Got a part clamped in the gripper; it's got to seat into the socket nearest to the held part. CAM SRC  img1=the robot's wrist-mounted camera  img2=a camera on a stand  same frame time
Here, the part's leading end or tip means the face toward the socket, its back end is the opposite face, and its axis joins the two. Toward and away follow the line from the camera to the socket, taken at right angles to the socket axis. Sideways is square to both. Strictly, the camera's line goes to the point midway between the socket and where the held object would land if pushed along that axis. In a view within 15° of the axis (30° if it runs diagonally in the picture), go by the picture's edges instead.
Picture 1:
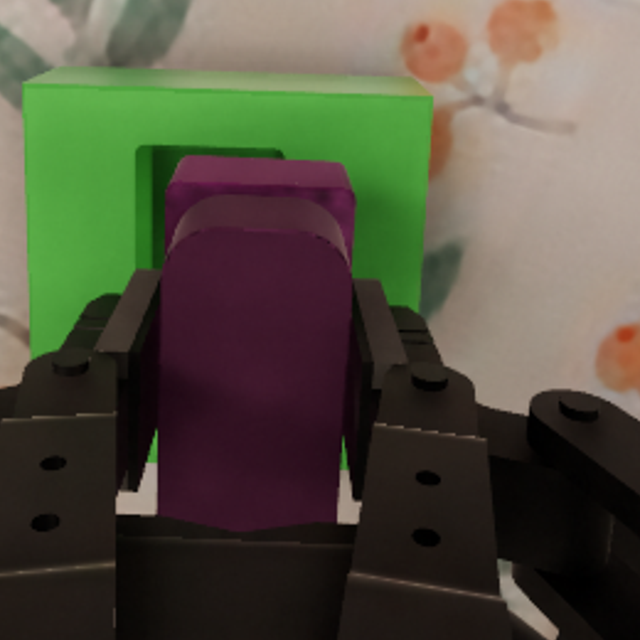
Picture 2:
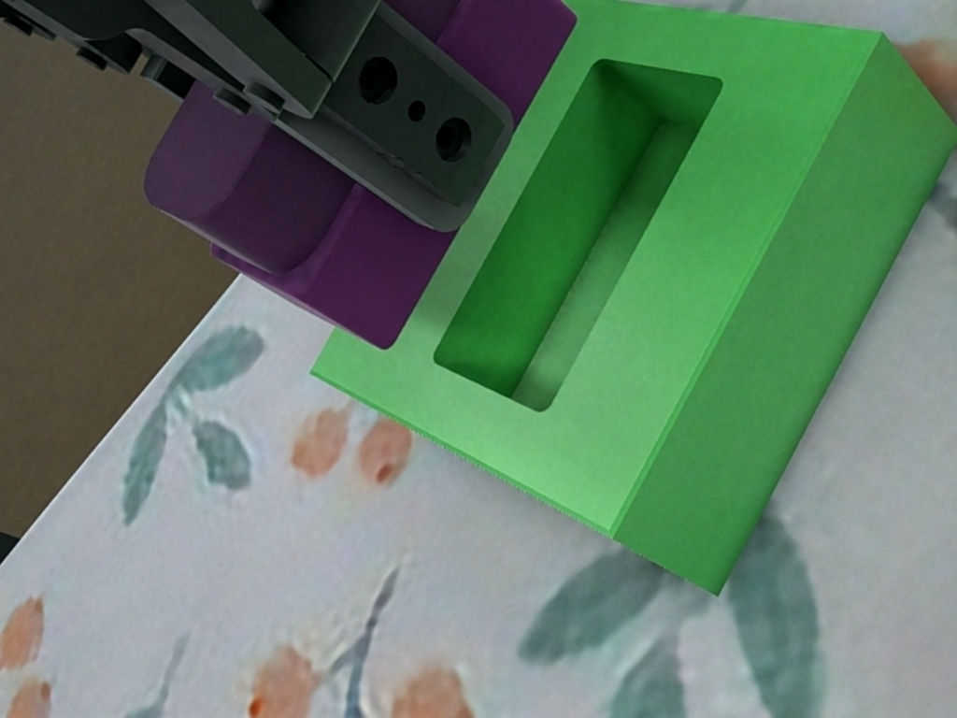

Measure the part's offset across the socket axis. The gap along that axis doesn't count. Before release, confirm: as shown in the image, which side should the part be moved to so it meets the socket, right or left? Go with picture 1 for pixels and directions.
Left
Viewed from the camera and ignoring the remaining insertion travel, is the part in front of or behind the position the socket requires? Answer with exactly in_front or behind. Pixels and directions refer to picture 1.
in_front
